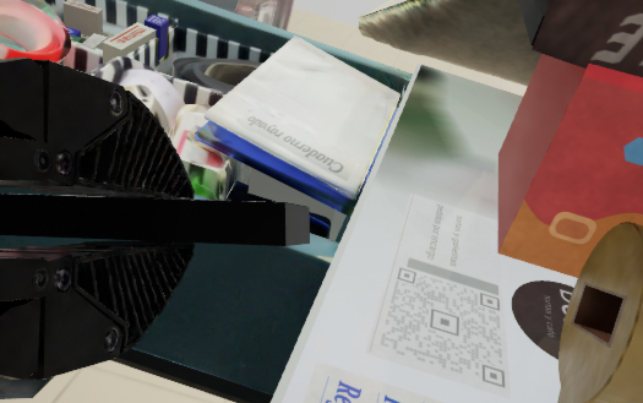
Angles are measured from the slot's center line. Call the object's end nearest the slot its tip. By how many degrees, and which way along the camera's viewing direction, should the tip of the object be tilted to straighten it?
4° away from the camera

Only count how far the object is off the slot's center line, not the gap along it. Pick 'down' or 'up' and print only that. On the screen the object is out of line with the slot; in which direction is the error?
down

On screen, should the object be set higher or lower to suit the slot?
higher

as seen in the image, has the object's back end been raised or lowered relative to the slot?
it's been lowered.

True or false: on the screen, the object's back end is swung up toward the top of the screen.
False

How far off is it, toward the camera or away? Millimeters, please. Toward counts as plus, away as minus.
+2 mm

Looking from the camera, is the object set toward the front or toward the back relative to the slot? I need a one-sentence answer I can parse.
It is set toward the front.
